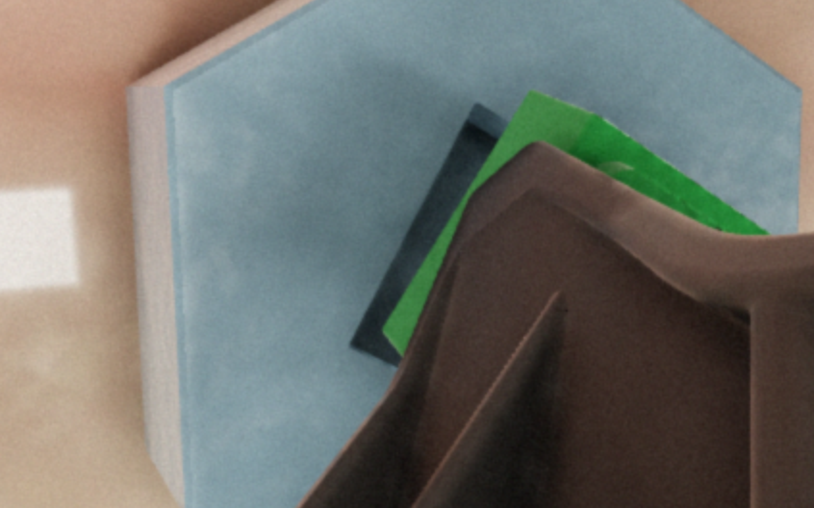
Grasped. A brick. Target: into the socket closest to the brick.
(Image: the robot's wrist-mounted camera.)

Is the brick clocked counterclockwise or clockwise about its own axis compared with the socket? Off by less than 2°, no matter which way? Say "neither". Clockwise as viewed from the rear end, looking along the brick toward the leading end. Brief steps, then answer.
Across its leading end, its midline runs from [493, 391] to [637, 160]
Matched to the socket, that would run from [495, 392] to [635, 158]
So it's rolled about 1° clockwise
So: neither
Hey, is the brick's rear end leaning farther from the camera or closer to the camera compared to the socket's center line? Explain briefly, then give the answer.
If it were straight, the brick would be seen about 27° from end-on
It's seen about 26° from end-on
Its rear end leans 27 - 26 = 1° closer to the camera, so its leading end points farther from the camera
So: Closer
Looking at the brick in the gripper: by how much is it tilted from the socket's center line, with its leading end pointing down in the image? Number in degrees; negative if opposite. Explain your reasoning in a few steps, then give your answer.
Leading end at [565, 276]
10 mm back along its center line: [597, 299]
If it were straight, that would be at [604, 287]
The difference has a component of 13.5 px down in the image
At about 9.09 px/mm, that's 13.5 / 9.09 = 1.5 mm
Its rear end leans asin(1.5 / 10) = 9° that way, so its leading end points up in the image
So: -9
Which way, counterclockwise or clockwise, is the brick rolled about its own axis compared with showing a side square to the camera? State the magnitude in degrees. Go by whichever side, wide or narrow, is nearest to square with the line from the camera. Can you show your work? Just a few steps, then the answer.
Across its leading end, its midline runs from [493, 391] to [637, 160]
Square to the camera, that would run from [485, 386] to [644, 165]
So it's rolled about 4° counterclockwise
So: Counterclockwise, 4°
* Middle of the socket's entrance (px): [523, 284]
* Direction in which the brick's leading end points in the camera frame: [-0.37, -0.28, 0.88]
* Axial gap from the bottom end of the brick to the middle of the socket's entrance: 10.0 mm
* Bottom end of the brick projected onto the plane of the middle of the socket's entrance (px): [530, 266]
